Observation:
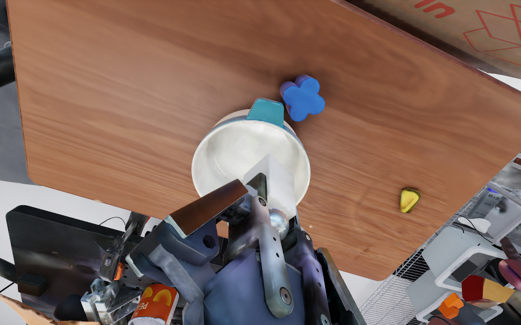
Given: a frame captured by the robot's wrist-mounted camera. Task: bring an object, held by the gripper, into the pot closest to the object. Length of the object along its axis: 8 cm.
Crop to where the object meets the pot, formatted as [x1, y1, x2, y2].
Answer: [120, 0, 390, 270]
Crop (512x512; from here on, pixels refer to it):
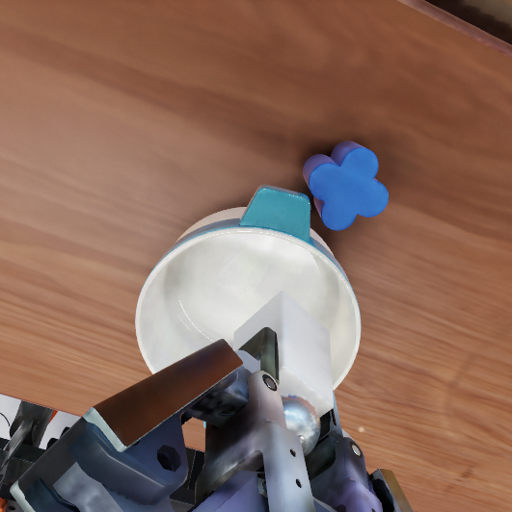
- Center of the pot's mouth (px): (248, 337)
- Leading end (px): (281, 332)
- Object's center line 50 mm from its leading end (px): (283, 395)
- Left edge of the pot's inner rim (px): (140, 334)
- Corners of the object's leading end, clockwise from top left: (232, 332), (282, 287), (330, 332), (280, 372)
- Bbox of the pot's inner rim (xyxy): [140, 233, 356, 418]
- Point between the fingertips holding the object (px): (283, 366)
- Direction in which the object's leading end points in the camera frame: [0.01, -0.46, 0.89]
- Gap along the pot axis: 12.1 mm
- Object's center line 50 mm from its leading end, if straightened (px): (284, 396)
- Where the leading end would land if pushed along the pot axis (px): (281, 320)
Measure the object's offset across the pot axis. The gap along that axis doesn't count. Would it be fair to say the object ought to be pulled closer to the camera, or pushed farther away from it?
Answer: pushed
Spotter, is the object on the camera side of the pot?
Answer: Yes
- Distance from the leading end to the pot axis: 21.0 mm
